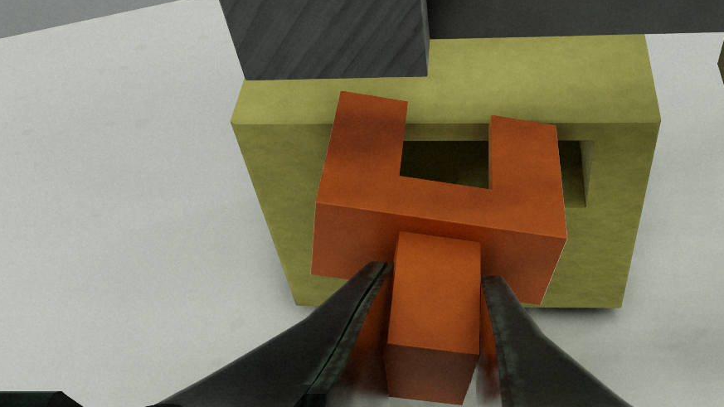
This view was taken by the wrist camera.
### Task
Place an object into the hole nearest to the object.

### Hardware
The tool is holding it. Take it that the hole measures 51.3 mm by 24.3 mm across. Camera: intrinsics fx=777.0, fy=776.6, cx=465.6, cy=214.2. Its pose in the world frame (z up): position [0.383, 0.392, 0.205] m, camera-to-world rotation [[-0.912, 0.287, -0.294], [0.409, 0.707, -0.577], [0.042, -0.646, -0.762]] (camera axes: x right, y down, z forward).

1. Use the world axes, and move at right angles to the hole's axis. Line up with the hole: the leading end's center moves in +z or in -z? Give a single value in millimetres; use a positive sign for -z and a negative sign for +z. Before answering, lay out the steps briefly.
Move right ≈ 10.9 mm, along [-0.90, 0.44, 0.01]
Move away from the camera ≈ 16.3 mm, along [-0.01, 0.00, -1.00]
z: 10.9 × 0.01 + 16.3 × -1.0 = -16.2 mm
=> 16.2

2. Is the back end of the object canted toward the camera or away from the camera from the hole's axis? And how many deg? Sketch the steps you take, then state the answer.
Leading end at (442, 143)
50 mm back along its center line: (431, 318)
If it were straight, that would be at (429, 331)
The difference has a component of 12.4 px toward the camera
At about 2.91 px/mm, that's 12.4 / 2.91 = 4.3 mm
Its back end leans asin(4.3 / 50) = 5° that way, so its leading end points away from the camera
=> toward, 5°

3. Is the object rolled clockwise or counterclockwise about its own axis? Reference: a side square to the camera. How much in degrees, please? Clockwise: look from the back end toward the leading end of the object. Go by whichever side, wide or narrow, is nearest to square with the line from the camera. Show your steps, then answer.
Across its leading end, its midline runs from (337, 127) to (544, 159)
Square to the camera, that would run from (337, 136) to (546, 150)
So it's rolled about 7° clockwise
=> clockwise, 7°

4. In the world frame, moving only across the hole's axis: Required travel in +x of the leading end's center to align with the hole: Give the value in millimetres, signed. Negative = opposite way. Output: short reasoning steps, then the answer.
Move right ≈ 10.9 mm, along [-0.90, 0.44, 0.01]
Move away from the camera ≈ 16.3 mm, along [-0.01, 0.00, -1.00]
x: 10.9 × -0.9 + 16.3 × -0.01 = -10.0 mm
=> -10.0

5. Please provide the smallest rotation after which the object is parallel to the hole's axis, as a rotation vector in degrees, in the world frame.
[-4, 2, -1]

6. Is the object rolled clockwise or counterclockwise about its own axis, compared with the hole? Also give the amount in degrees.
clockwise, 12°

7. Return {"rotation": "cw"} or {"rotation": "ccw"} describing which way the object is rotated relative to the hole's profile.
{"rotation": "cw"}

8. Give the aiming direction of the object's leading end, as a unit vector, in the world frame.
[-0.43, -0.90, -0.09]

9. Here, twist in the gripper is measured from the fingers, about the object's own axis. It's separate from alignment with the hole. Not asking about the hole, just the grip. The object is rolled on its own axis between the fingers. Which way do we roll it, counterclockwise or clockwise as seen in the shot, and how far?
Counterclockwise, 10°

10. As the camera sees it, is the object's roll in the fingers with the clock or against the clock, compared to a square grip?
with the clock

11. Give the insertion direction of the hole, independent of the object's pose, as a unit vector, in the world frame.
[-0.44, -0.90, 0.00]

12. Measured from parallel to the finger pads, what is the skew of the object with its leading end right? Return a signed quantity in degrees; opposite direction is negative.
0

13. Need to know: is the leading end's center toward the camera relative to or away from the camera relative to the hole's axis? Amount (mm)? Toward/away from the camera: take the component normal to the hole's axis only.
toward, 16.3 mm

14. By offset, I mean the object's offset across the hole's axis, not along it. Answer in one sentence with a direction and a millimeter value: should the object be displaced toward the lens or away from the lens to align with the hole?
It should be displaced 16.3 mm away from the lens.
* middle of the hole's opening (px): (486, 175)
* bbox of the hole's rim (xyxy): [378, 140, 594, 207]
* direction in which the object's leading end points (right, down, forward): [0.02, -0.70, 0.71]
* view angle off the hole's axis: 47°
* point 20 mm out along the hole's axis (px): (485, 238)
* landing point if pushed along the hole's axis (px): (443, 125)
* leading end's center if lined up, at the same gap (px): (486, 193)
